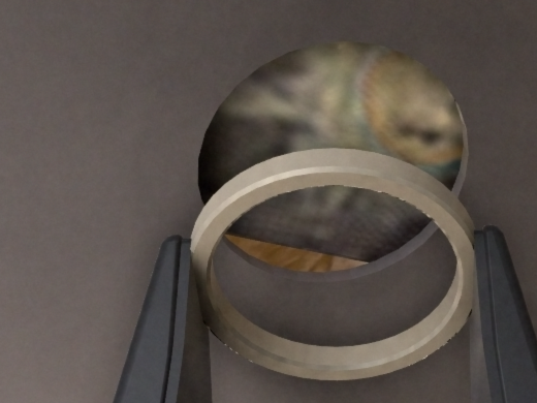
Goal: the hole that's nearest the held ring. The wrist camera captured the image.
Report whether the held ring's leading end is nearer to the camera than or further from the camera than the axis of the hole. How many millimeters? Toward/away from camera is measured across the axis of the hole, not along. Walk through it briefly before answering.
Leading end at [335, 261], hole at [336, 168]
Gap along the axis ≈ 12.1 mm
Pushed straight in, it lands at [316, 203]
Its miss has a component of 25.9 px further from the camera
Scale that way ≈ 7.61 px/mm
Offset = 25.9 / 7.61 = 3.4 mm
=> 3.4 mm further

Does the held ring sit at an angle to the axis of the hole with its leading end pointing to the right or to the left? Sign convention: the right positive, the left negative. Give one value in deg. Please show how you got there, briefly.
Leading end at [335, 261]
10 mm back along its center line: [335, 330]
If it were straight, that would be at [354, 317]
The difference has a component of 22.7 px to the left
At about 10.13 px/mm, that's 22.7 / 10.13 = 2.2 mm
Its tail end leans asin(2.2 / 10) = 13° that way, so its leading end points to the right
=> 13

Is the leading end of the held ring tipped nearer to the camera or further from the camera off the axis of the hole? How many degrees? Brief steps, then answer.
Leading end at [335, 261]
10 mm back along its center line: [335, 330]
If it were straight, that would be at [354, 317]
The difference has a component of 7.7 px further from the camera
At about 7.97 px/mm, that's 7.7 / 7.97 = 1.0 mm
Its tail end leans asin(1.0 / 10) = 6° that way, so its leading end points nearer to the camera
=> 6° nearer

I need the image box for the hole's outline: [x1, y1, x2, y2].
[197, 41, 467, 281]

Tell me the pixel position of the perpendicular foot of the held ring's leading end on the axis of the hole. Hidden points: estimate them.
[357, 225]

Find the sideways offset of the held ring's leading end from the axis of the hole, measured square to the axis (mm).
4.8
